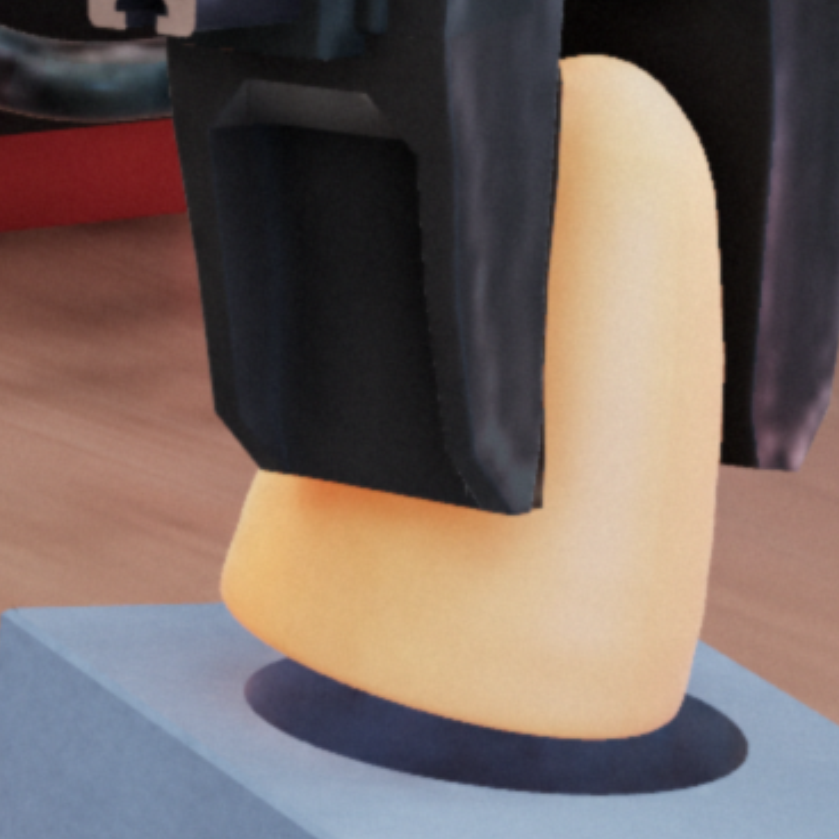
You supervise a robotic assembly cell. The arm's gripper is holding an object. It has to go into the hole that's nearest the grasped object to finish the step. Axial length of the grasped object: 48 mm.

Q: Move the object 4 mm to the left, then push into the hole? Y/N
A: No. That move goes the wrong way. Swing the object's tail end 8° to the left, pivoting on its bottom. Move the object 4 mm to the right. Then guide it straight in.
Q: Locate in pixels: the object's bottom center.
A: (448, 650)
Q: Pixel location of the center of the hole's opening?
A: (496, 716)
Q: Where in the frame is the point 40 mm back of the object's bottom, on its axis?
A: (585, 156)
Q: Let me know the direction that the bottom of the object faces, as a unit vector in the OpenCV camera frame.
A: [-0.27, 0.91, 0.31]
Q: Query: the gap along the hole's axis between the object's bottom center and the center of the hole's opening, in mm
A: 5 mm
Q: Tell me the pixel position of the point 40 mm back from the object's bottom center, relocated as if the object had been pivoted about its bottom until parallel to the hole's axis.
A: (512, 138)
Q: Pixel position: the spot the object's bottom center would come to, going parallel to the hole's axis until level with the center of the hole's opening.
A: (441, 709)
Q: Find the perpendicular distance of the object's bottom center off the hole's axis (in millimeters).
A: 4 mm
